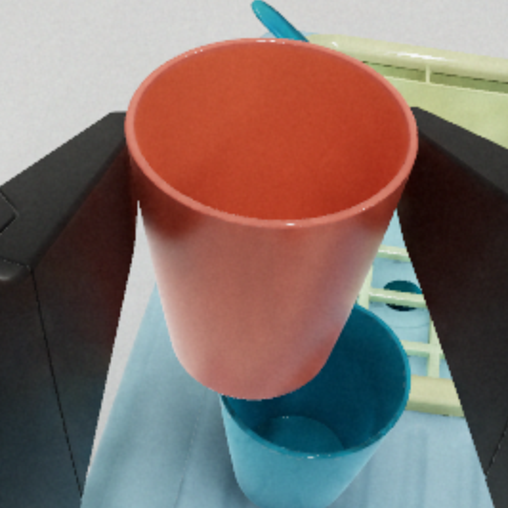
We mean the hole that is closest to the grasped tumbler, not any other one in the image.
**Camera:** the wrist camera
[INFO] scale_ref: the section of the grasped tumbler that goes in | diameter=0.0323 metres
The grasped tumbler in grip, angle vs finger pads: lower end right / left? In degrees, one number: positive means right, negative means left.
-1
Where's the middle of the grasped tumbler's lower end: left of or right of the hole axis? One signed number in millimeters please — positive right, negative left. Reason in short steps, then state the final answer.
Lower end at (251,331), hole at (315,370)
Gap along the axis ≈ 15.9 mm
Pushed straight in, it lands at (248,372)
Its miss has a component of 65.4 px left
Scale that way ≈ 4.83 px/mm
Offset = 65.4 / 4.83 = 13.5 mm
So: -13.5
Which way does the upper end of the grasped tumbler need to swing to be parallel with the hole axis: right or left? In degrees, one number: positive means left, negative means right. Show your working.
Lower end at (251,331)
50 mm back along its center line: (271,133)
If it were straight, that would be at (265,135)
The difference has a component of 5.6 px right
At about 7.09 px/mm, that's 5.6 / 7.09 = 0.8 mm
Its upper end leans asin(0.8 / 50) = 1° that way, so its lower end points left
So: 1
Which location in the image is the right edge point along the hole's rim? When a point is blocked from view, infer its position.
(406,379)
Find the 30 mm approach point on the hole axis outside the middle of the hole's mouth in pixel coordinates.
(333,286)
